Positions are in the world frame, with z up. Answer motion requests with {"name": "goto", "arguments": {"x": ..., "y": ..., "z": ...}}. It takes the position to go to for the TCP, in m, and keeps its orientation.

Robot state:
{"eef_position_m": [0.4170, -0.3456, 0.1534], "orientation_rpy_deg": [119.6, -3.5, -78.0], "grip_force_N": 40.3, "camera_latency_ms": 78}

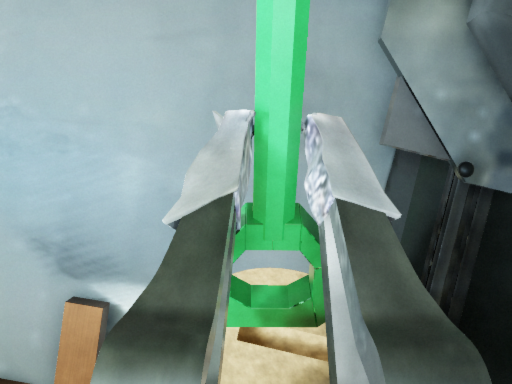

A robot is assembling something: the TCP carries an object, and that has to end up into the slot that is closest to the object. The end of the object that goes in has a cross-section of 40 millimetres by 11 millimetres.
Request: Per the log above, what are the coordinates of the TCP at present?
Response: [0.4170, -0.3456, 0.1534]
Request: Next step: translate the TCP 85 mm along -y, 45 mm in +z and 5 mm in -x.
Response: {"name": "goto", "arguments": {"x": 0.4120, "y": -0.4306, "z": 0.1984}}
